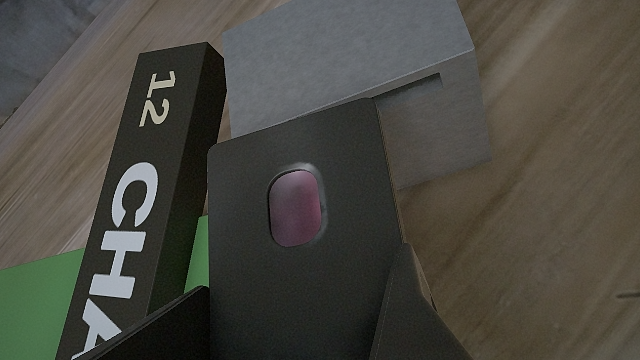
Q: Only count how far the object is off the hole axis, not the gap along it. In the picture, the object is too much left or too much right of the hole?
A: Too much left
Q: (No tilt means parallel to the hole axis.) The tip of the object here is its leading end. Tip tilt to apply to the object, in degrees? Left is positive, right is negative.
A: +3°
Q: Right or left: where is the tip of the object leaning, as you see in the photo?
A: right
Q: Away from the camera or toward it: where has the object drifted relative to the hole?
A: Toward it
